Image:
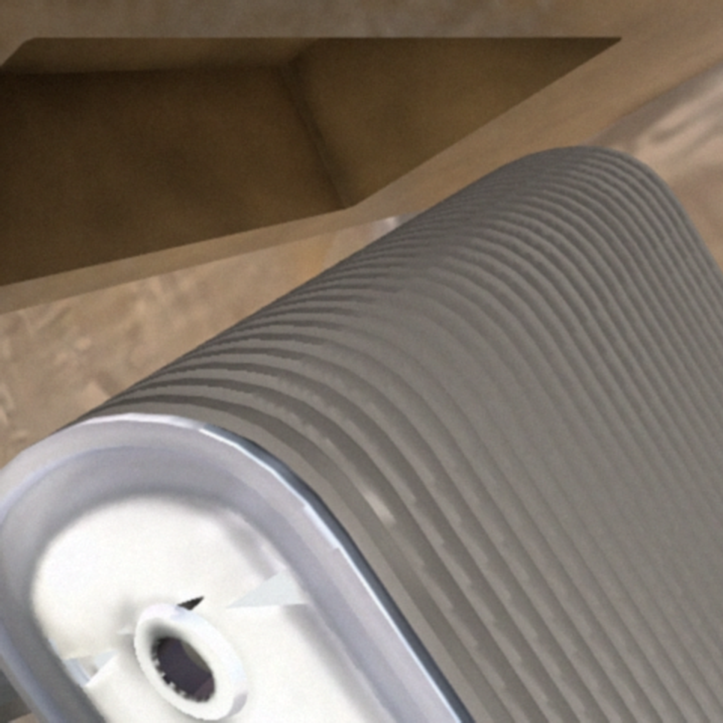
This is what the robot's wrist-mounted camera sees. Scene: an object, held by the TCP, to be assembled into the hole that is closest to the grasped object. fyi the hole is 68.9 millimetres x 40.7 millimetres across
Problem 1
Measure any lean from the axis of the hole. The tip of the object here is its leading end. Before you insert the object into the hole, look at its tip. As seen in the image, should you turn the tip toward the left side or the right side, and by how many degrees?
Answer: The right side, 8 degrees

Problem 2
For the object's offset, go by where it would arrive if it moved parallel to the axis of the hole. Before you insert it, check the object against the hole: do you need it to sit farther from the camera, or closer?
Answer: Closer

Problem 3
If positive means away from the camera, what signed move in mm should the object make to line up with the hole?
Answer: -2.8 mm

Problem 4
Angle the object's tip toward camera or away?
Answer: away

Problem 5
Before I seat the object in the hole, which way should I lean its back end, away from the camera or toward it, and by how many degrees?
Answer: Toward the camera, by 5 degrees.

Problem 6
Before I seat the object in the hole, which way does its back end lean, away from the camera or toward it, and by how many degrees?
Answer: Away from the camera, by 5 degrees.
